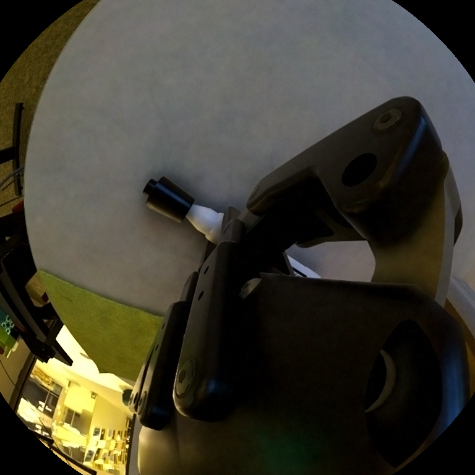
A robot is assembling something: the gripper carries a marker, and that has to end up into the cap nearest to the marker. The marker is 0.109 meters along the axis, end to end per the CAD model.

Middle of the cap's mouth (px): [188, 210]
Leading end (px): [189, 210]
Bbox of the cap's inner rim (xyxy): [181, 200, 194, 221]
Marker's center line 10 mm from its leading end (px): [203, 219]
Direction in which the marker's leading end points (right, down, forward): [-0.81, -0.49, -0.33]
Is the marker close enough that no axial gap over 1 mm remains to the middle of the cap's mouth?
Yes
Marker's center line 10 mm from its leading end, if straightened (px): [203, 219]
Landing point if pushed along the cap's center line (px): [188, 209]
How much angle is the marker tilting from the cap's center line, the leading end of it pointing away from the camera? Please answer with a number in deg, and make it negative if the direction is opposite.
0
